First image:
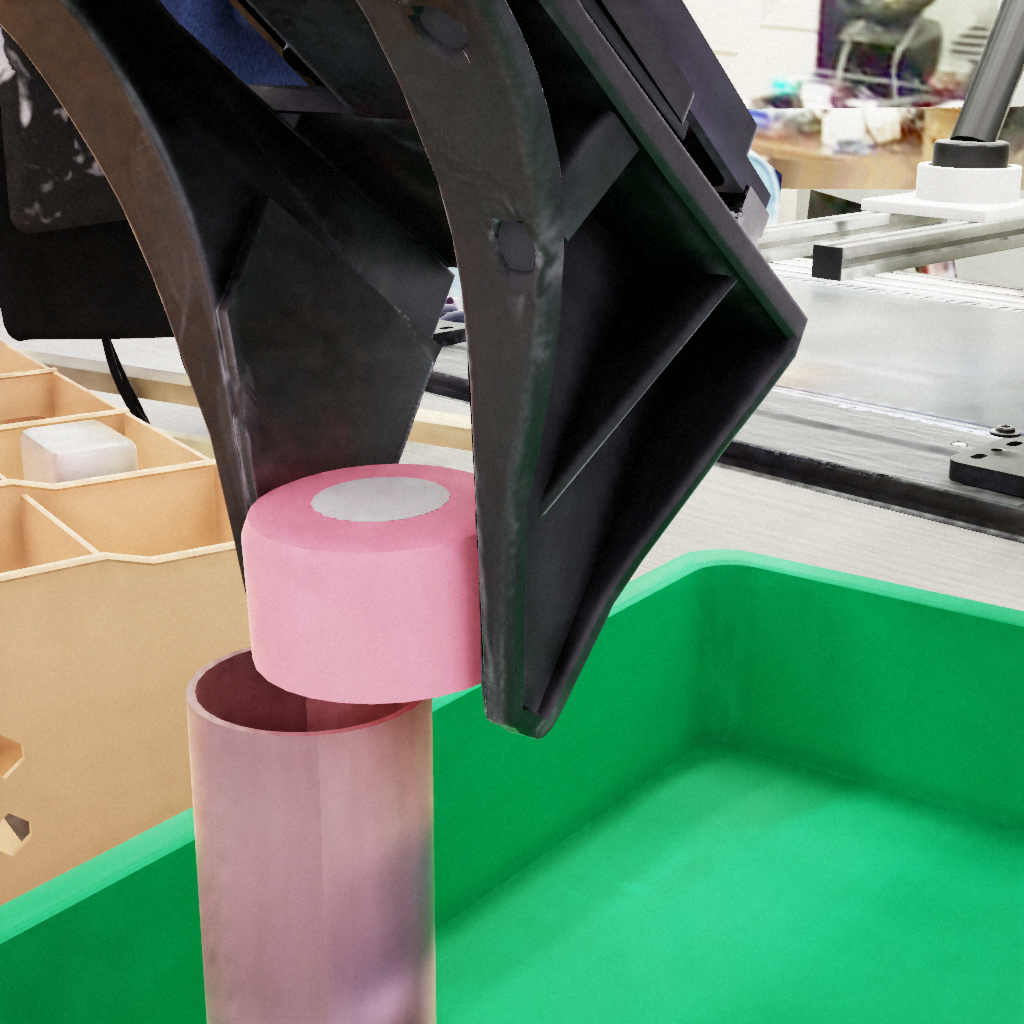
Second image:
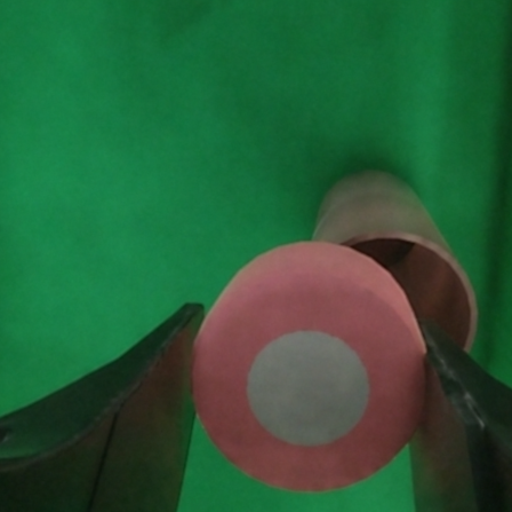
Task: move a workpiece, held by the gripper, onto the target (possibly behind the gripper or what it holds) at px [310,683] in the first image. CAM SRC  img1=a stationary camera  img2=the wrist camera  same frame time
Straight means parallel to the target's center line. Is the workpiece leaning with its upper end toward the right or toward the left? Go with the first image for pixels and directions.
Its upper end is leaning toward the left.

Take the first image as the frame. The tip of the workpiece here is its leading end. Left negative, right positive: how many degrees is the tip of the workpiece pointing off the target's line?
2°

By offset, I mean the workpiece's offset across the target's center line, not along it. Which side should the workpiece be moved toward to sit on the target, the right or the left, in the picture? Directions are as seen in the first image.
left

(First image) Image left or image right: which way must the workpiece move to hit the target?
Image left

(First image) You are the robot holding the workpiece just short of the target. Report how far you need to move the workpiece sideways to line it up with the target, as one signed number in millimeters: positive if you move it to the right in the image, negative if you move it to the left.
-13 mm

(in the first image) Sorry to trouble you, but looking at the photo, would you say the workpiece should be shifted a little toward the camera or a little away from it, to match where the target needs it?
away

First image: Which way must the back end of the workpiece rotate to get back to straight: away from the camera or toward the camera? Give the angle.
Away from the camera, 2°

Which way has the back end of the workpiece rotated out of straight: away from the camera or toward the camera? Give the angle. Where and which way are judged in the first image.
Toward the camera, 2°
